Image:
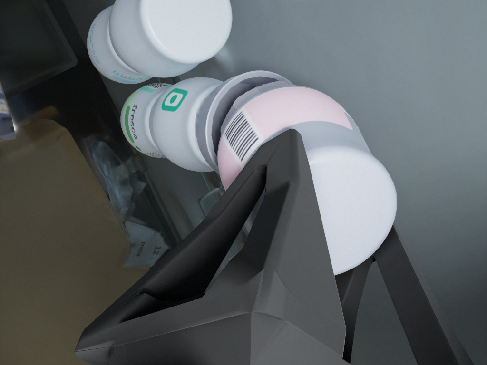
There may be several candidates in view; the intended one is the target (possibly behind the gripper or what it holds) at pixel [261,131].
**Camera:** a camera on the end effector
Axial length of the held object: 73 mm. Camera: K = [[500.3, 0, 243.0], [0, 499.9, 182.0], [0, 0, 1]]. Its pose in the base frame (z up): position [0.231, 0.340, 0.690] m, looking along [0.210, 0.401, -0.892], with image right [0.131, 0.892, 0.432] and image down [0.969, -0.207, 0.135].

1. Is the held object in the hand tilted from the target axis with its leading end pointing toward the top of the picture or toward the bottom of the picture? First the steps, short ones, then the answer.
Leading end at [273, 133]
50 mm back along its center line: [306, 186]
If it were straight, that would be at [345, 139]
The difference has a component of 50.0 px toward the bottom of the picture
At about 2.94 px/mm, that's 50.0 / 2.94 = 17.0 mm
Its rear end leans asin(17.0 / 50) = 20° that way, so its leading end points toward the top of the picture
=> Up

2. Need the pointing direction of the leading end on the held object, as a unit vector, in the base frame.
[-0.28, 0.29, -0.92]

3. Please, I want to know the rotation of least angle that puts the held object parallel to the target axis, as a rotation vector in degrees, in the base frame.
[-17, -16, 0]

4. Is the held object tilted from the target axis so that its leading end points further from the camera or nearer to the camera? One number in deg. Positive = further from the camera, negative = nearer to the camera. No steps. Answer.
13

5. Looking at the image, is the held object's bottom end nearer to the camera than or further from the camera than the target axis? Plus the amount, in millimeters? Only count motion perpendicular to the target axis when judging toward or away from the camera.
Further, 0.2 mm

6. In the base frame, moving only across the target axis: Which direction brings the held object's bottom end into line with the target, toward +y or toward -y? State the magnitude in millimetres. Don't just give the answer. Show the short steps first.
Move toward the bottom of the picture ≈ -0.2 mm, along [0.97, -0.25, 0.00]
Move further from the camera ≈ -0.2 mm, along [0.25, 0.97, 0.00]
y: -0.2 × -0.25 + -0.2 × 0.97 = -0.1 mm
=> -y, 0.1 mm

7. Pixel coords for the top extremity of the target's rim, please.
[266, 76]

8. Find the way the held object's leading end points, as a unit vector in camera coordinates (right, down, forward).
[-0.17, -0.45, 0.87]

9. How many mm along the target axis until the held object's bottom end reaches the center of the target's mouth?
10.8 mm

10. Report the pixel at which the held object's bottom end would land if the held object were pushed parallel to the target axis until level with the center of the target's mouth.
[261, 131]
